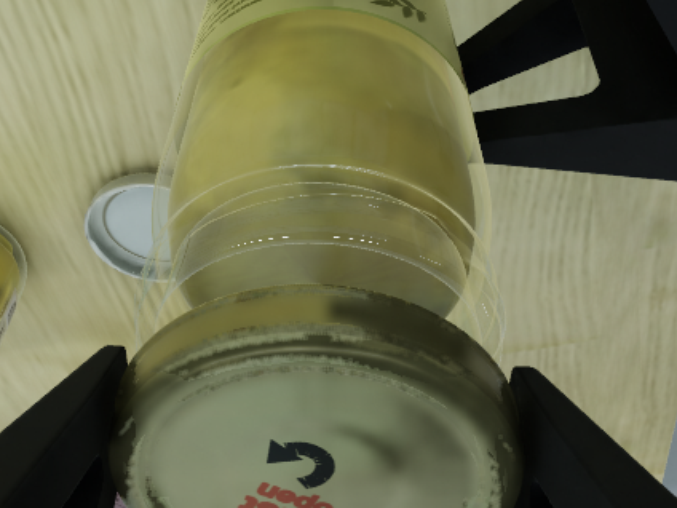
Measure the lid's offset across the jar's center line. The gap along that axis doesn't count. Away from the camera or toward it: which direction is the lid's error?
Away from the camera.
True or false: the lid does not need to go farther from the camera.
True
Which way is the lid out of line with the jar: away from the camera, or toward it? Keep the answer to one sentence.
It is out of line away from the camera.
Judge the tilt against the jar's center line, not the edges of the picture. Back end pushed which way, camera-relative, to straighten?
Away from the camera.
